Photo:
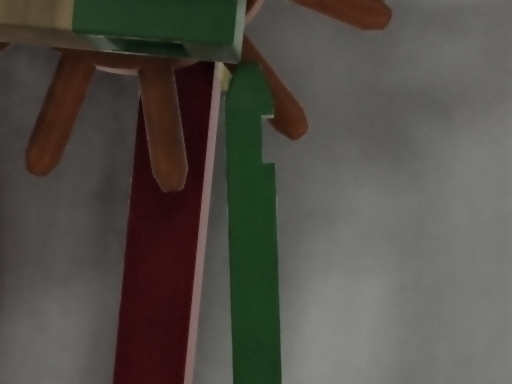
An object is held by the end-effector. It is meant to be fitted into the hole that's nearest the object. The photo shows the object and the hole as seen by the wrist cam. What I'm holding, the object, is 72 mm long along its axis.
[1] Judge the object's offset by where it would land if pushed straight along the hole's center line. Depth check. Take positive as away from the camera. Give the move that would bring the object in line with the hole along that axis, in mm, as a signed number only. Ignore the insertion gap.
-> -0.8
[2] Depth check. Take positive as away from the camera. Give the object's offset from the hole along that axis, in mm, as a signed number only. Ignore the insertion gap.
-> +0.8
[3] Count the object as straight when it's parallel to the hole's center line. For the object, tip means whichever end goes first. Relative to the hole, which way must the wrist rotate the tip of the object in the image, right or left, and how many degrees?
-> Right, 7 degrees
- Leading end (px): (247, 62)
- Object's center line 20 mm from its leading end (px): (254, 255)
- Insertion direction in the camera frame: [0.10, -0.99, -0.05]
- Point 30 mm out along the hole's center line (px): (125, 343)
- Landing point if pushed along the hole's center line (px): (248, 59)
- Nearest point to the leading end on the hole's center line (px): (150, 49)
